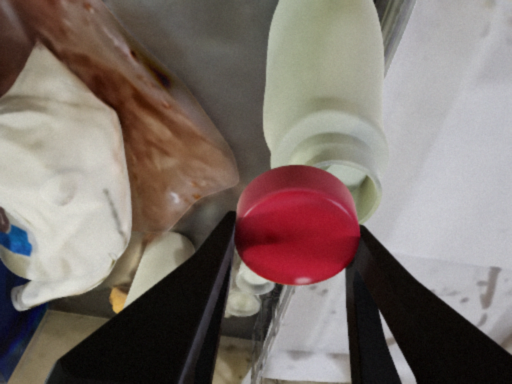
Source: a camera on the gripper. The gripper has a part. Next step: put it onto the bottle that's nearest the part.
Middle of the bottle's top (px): (334, 199)
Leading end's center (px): (295, 215)
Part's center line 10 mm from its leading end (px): (296, 235)
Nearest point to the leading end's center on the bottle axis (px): (337, 222)
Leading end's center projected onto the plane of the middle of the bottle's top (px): (294, 192)

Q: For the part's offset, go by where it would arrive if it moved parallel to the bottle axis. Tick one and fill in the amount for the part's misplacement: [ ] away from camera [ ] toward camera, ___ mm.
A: Toward camera, 4.3 mm

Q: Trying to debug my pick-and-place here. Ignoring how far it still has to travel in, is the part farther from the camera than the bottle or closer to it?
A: Closer

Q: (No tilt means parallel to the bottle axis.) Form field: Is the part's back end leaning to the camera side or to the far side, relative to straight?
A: The back end leans 5° to the camera side.

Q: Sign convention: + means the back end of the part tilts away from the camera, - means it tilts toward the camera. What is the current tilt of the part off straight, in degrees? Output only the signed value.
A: -5

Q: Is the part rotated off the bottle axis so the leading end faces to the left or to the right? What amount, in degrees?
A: Left, 1 degree
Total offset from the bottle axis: 14.0 mm
